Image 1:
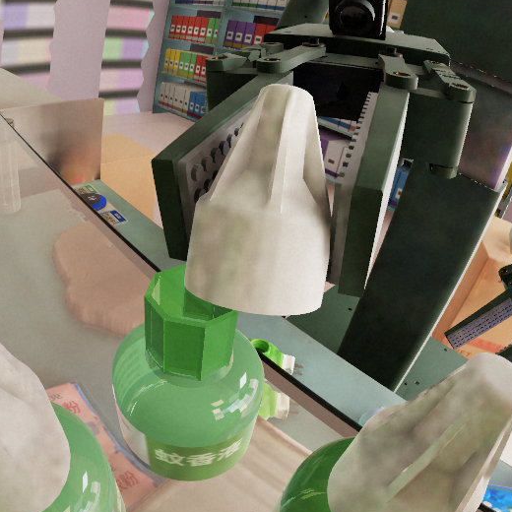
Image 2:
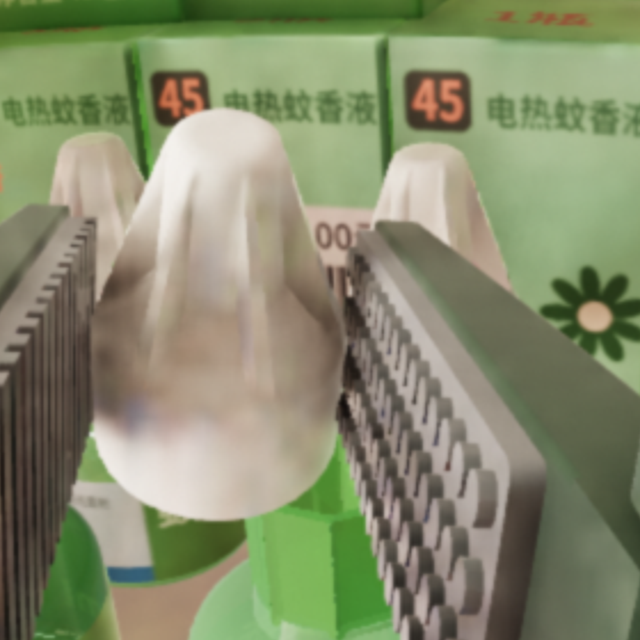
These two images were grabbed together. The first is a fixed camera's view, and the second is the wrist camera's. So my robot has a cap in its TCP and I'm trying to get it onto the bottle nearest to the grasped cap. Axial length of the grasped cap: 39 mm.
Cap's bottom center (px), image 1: (252, 291)
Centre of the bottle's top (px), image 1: (193, 292)
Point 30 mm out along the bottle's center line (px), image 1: (210, 157)
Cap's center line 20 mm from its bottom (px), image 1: (269, 188)
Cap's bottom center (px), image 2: (215, 424)
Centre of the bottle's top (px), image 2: (334, 468)
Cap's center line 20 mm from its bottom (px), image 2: (220, 291)
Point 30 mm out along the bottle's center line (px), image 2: (316, 217)
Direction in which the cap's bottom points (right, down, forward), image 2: [-0.03, 0.60, 0.80]
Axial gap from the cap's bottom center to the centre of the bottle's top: 6.6 mm
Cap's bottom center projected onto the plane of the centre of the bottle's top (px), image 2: (221, 473)
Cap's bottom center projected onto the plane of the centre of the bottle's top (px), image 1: (247, 316)
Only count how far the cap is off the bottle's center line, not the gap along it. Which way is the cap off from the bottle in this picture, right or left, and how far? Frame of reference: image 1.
Right, 11.9 mm
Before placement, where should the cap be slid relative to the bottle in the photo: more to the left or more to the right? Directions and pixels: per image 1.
It should be slid more to the left.
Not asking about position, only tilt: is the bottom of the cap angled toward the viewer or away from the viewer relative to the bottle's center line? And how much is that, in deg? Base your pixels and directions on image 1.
20.8° toward
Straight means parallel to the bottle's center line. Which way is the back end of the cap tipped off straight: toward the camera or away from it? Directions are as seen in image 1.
The back end is tipped away from the camera.
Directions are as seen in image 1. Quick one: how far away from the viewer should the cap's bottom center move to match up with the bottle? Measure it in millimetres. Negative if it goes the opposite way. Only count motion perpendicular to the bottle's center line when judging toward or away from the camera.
4.9
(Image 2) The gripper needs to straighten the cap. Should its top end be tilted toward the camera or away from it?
away
